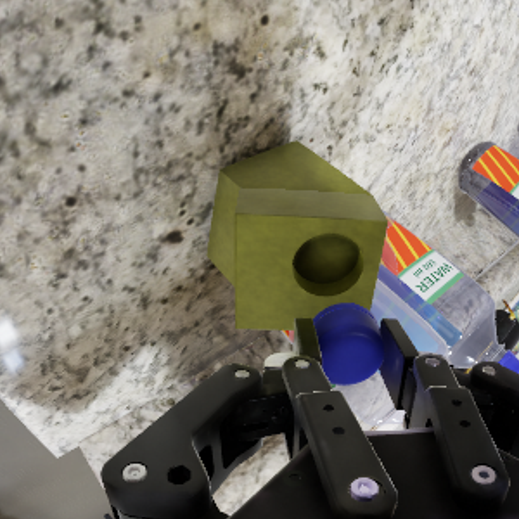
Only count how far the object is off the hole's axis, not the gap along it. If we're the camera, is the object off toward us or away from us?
away from us
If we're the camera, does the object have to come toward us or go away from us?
toward us
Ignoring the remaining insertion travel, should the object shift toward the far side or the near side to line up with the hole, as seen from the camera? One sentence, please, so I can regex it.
It should shift toward the near side.
